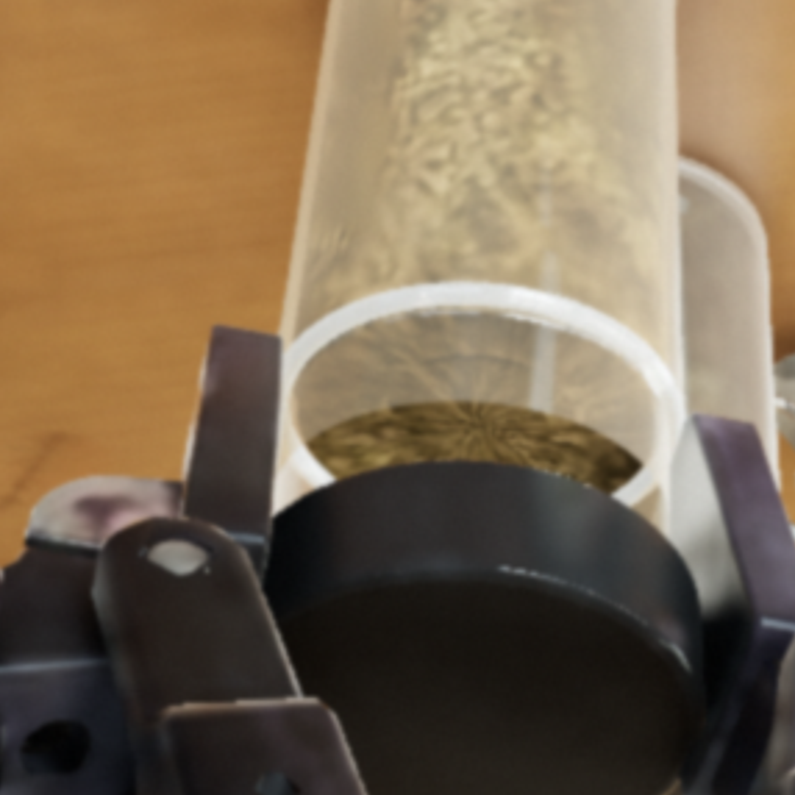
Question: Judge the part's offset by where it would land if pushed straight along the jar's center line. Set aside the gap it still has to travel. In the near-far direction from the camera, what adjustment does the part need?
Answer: Move it farther from the camera.
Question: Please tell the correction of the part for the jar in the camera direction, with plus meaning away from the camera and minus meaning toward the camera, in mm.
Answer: +2.0 mm
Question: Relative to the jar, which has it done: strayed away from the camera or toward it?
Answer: toward
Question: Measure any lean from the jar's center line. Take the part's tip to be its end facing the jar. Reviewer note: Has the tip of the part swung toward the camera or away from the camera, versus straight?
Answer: The tip has swung 8° away from the camera.
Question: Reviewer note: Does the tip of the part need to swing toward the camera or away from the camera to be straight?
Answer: The tip needs to swing 8° toward the camera.
